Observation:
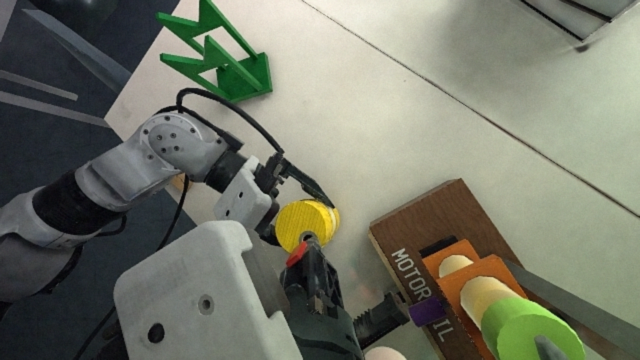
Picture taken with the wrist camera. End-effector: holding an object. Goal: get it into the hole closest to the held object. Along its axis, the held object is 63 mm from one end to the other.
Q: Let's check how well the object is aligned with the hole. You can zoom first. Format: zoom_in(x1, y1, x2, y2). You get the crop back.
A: zoom_in(270, 190, 370, 290)
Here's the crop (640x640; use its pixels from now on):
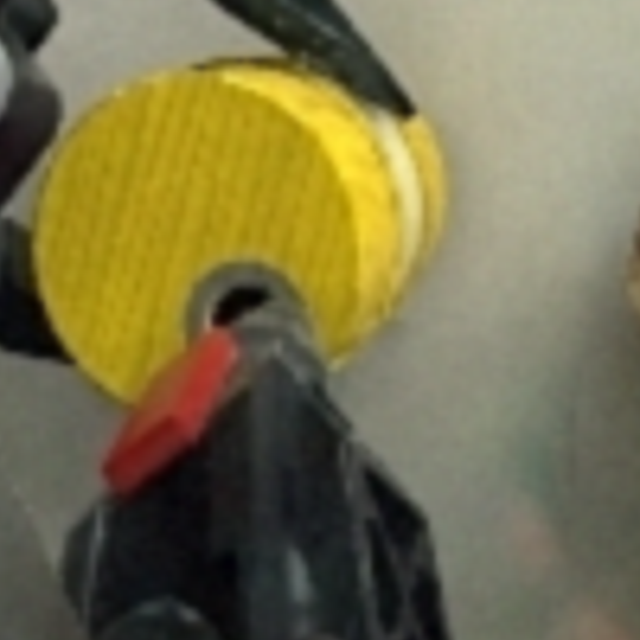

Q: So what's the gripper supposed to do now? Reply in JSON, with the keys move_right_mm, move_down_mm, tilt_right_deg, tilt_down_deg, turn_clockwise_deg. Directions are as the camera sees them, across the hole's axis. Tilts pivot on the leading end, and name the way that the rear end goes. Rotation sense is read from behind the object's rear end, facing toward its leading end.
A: {"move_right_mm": -7.8, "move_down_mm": 1.3, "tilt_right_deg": -7, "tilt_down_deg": -10, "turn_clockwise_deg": 0}
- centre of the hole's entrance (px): (246, 326)
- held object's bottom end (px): (285, 325)
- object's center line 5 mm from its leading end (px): (281, 337)
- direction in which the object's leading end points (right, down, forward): [0.12, -0.12, 0.99]
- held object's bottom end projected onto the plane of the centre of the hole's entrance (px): (291, 321)
